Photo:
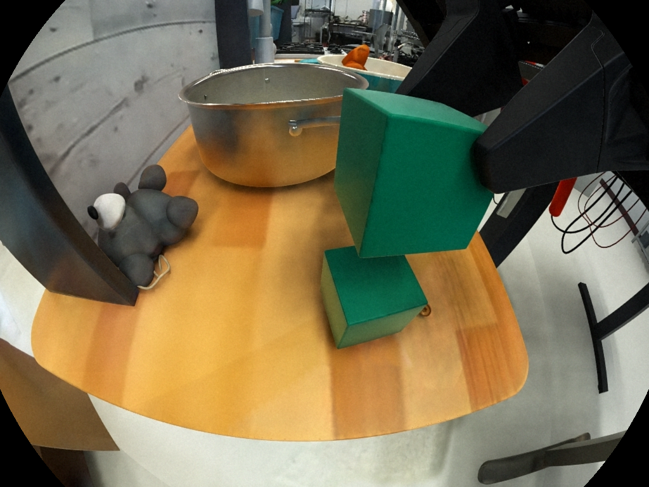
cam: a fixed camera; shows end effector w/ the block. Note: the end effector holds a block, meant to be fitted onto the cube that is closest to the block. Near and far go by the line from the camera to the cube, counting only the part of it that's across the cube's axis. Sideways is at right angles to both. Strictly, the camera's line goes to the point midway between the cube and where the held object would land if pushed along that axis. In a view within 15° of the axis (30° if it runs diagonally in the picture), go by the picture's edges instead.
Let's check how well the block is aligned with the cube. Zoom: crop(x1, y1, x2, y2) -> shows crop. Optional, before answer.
crop(200, 70, 590, 460)
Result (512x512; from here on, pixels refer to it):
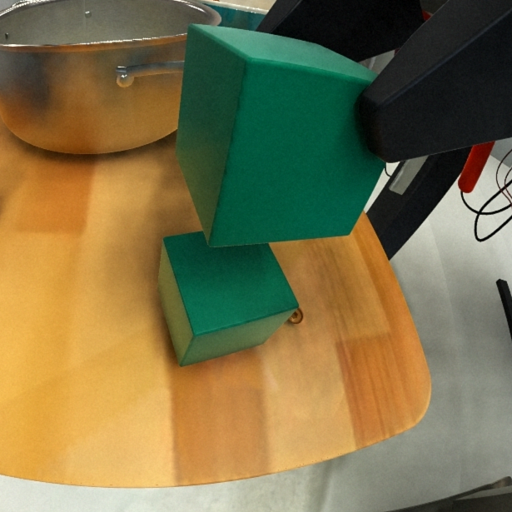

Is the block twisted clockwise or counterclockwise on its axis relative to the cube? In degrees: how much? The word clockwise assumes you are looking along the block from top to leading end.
clockwise, 6 degrees

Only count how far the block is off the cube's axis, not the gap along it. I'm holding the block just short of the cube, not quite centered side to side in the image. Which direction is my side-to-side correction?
Rightward.

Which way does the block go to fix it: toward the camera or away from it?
Toward the camera, 1.9 mm.

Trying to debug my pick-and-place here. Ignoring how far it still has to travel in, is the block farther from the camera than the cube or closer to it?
Farther

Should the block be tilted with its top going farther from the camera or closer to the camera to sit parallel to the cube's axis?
closer

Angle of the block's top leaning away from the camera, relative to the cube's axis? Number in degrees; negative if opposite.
7

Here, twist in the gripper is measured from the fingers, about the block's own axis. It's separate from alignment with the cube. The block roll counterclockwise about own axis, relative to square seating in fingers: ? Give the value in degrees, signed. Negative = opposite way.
-7

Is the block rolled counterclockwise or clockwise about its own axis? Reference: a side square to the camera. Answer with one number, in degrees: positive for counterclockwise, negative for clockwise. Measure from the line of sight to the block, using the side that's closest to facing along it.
32
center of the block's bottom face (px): (258, 191)
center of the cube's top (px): (231, 270)
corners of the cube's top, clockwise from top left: (162, 235), (257, 220), (301, 306), (193, 336)
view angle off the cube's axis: 35 degrees
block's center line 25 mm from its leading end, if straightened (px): (297, 78)
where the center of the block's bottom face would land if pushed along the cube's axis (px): (228, 263)
